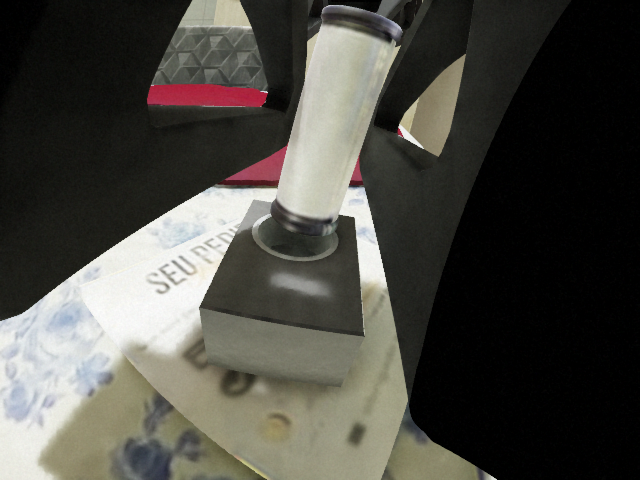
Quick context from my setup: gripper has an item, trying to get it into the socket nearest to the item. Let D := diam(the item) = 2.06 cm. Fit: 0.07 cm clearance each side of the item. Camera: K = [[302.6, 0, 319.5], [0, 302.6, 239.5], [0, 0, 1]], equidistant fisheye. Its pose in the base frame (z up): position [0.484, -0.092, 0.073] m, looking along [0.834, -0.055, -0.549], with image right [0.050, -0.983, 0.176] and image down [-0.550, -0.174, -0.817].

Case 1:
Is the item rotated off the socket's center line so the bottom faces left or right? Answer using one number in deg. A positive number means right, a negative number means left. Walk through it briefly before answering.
Bottom at (303, 218)
50 mm back along its center line: (353, 50)
If it were straight, that would be at (335, 45)
The difference has a component of 18.4 px right
At about 4.04 px/mm, that's 18.4 / 4.04 = 4.6 mm
Its upper end leans asin(4.6 / 50) = 5° that way, so its bottom points left
=> -5
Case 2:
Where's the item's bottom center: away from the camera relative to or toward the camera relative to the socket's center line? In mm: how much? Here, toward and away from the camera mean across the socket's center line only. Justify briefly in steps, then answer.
Bottom at (303, 218), socket at (295, 233)
Gap along the axis ≈ 2.4 mm
Pushed straight in, it lands at (302, 225)
Its miss has a component of 9.3 px away from the camera
Scale that way ≈ 1.79 px/mm
Offset = 9.3 / 1.79 = 5.2 mm
=> 5.2 mm away
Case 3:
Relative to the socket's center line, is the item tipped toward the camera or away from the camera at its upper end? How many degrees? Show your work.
If it were straight, the item would be seen about 60° from end-on
It's seen about 63° from end-on
Its upper end leans 63 - 60 = 3° away from the camera, so its bottom points toward the camera
=> 3° away
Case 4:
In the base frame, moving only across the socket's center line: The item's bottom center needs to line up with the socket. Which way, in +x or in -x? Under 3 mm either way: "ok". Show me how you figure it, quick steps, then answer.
Move right ≈ -1.6 mm, along [0.02, -1.00, 0.00]
Move away from the camera ≈ -5.2 mm, along [1.00, 0.02, 0.00]
x: -1.6 × 0.02 + -5.2 × 1.0 = -5.2 mm
=> -x
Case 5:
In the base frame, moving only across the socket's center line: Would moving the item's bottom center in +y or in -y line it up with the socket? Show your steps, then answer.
Move right ≈ -1.6 mm, along [0.02, -1.00, 0.00]
Move away from the camera ≈ -5.2 mm, along [1.00, 0.02, 0.00]
y: -1.6 × -1.0 + -5.2 × 0.02 = 1.5 mm
=> +y
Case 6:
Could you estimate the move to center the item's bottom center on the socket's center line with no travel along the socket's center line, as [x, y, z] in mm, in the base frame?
[-5.2, 1.5, 0.0]
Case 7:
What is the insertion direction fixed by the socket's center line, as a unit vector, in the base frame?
[0.00, 0.00, -1.00]
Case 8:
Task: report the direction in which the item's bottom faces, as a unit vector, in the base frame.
[-0.05, 0.09, -0.99]
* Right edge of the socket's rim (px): (332, 239)
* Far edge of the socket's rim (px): (298, 215)
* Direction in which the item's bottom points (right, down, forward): [-0.27, 0.82, 0.50]
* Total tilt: 6°
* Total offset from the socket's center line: 5.5 mm
